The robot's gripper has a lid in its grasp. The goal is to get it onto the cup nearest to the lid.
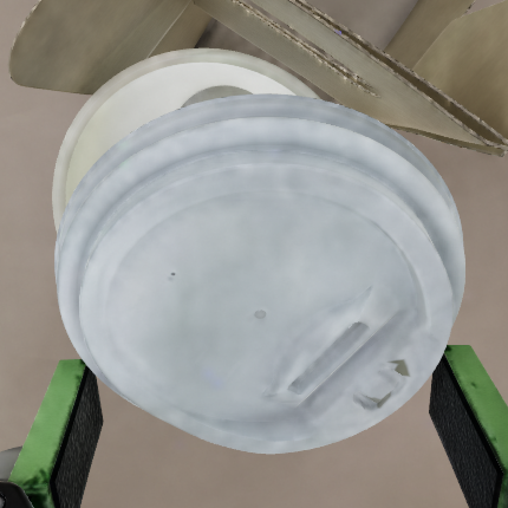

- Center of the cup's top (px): (207, 209)
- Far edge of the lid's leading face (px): (238, 414)
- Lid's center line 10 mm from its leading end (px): (259, 313)
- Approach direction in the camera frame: [0.04, -0.22, 0.98]
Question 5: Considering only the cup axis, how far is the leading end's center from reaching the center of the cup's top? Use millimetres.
Hard to tell from nearly end-on: roughly 18 to 35 mm. A look from the side would help.
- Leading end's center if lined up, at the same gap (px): (198, 243)
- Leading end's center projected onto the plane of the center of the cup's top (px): (254, 241)
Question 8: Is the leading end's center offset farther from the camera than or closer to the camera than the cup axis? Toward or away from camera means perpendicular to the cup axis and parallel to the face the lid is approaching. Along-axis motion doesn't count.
Farther
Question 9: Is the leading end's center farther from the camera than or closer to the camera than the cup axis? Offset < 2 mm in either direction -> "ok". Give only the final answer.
Farther
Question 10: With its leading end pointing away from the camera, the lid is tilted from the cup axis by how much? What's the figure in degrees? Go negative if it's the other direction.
-19
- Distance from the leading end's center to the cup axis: 16.3 mm
